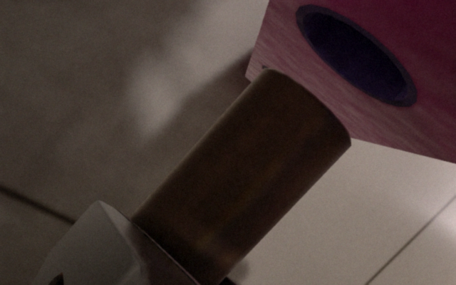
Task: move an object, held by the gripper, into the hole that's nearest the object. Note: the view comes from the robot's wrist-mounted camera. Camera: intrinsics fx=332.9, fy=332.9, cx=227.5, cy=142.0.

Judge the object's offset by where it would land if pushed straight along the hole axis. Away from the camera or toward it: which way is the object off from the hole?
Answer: away

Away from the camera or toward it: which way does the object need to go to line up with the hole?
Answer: toward

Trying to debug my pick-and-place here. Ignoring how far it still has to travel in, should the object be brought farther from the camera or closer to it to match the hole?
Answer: Closer
